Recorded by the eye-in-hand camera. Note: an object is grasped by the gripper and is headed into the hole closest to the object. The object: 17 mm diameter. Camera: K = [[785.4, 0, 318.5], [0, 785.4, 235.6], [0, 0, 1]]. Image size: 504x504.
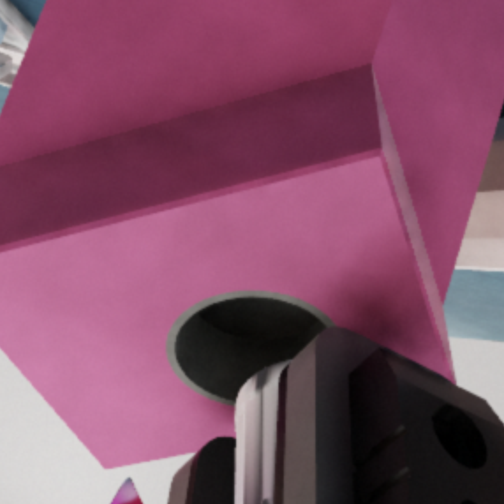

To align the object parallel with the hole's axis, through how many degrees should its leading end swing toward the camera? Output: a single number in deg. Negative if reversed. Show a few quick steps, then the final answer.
Leading end at (306, 408)
10 mm back along its center line: (307, 477)
If it were straight, that would be at (305, 481)
The difference has a component of 4.0 px toward the camera
At about 4.98 px/mm, that's 4.0 / 4.98 = 0.8 mm
Its back end leans asin(0.8 / 10) = 5° that way, so its leading end points away from the camera
Final answer: 5
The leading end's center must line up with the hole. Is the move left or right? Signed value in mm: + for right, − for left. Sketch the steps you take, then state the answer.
Leading end at (306, 408), hole at (256, 353)
Gap along the axis ≈ 3.4 mm
Pushed straight in, it lands at (306, 386)
Its miss has a component of 51.1 px right
Scale that way ≈ 8.2 px/mm
Offset = 51.1 / 8.2 = 6.2 mm
Final answer: -6.2
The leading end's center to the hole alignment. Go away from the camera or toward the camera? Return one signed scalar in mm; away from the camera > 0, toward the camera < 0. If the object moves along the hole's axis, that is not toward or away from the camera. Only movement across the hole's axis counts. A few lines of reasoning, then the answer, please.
Leading end at (306, 408), hole at (256, 353)
Gap along the axis ≈ 3.4 mm
Pushed straight in, it lands at (306, 386)
Its miss has a component of 31.0 px away from the camera
Scale that way ≈ 5.28 px/mm
Offset = 31.0 / 5.28 = 5.9 mm
Final answer: -5.9
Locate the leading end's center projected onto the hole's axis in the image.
(254, 376)
